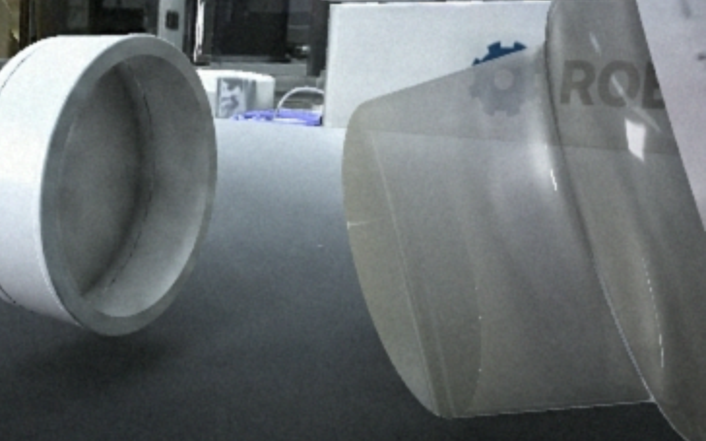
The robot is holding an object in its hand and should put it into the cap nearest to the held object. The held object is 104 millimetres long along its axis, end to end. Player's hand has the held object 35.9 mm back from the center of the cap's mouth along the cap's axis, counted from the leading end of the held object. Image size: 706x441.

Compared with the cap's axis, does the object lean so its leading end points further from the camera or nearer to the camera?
further

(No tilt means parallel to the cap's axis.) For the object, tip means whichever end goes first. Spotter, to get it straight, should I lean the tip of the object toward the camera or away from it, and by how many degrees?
Toward the camera, 3.4°

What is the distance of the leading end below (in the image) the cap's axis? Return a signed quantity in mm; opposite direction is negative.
3

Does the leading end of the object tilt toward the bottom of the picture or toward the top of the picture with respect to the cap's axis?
down

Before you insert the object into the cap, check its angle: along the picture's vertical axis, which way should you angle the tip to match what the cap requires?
Up

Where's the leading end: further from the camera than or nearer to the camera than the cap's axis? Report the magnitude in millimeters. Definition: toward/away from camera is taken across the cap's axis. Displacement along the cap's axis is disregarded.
2 mm further

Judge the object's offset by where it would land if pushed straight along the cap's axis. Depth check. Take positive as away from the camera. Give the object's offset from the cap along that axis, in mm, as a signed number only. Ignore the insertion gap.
+2
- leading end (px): [417, 252]
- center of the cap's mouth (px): [141, 186]
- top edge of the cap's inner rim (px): [160, 56]
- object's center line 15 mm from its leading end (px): [566, 221]
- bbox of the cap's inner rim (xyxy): [54, 53, 209, 317]
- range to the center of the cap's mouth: 11.5 cm
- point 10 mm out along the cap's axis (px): [205, 196]
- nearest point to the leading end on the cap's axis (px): [414, 225]
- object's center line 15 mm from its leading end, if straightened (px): [572, 277]
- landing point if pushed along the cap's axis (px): [146, 209]
